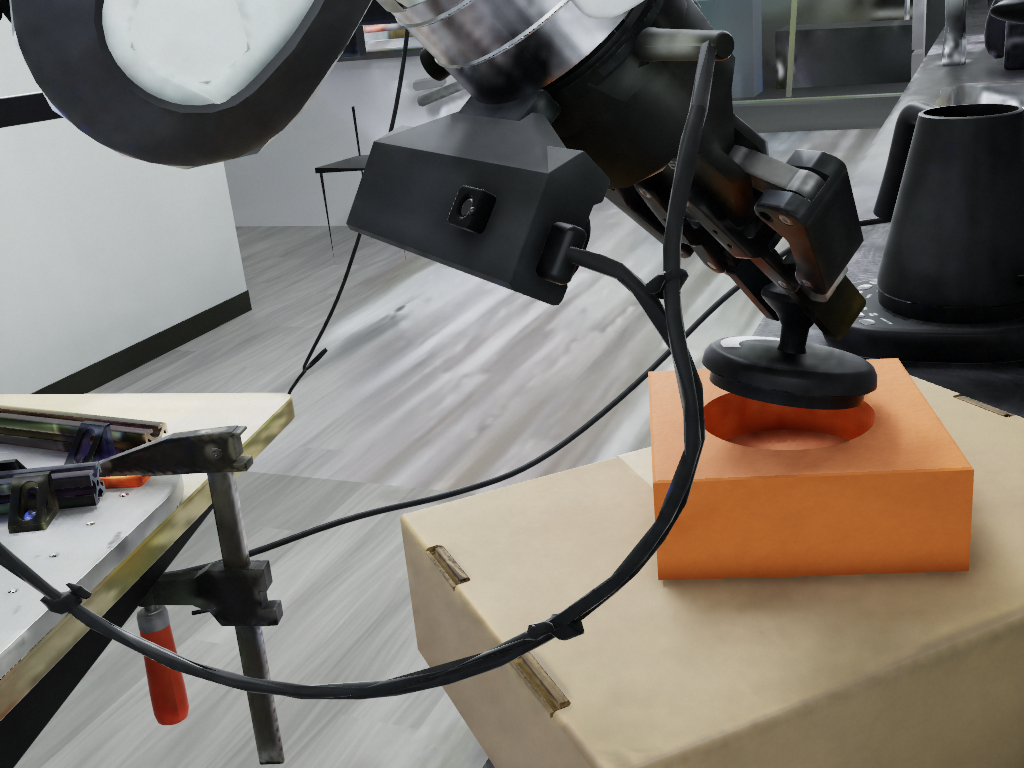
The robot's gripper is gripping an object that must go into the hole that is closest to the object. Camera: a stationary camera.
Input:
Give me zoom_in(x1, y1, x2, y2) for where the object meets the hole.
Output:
zoom_in(540, 180, 890, 530)
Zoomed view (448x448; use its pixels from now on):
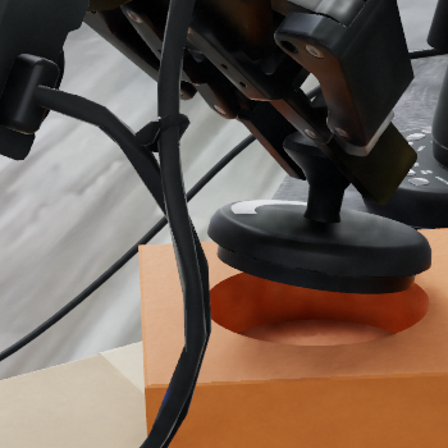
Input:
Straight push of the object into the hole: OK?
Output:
No. Swing the object's top 9.4° left and 8.5° toward the camera, pivoting on its lower end. Move the object 0.08 cm toward the camera. Then slide it straight in.
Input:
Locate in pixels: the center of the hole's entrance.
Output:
(314, 300)
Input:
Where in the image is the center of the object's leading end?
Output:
(314, 266)
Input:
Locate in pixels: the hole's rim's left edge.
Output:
(203, 301)
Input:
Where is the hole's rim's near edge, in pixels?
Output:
(315, 345)
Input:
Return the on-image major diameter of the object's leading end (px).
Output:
199
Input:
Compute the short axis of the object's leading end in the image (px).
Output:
42
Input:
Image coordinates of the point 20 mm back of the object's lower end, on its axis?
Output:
(323, 210)
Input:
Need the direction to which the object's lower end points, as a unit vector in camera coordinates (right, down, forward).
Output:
[-0.10, 0.97, 0.24]
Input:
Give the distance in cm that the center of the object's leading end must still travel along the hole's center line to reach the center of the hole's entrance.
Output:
1.24 cm
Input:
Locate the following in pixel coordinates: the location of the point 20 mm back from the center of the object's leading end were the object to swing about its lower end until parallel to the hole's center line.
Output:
(313, 212)
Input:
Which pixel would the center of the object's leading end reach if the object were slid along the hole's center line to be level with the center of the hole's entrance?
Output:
(314, 299)
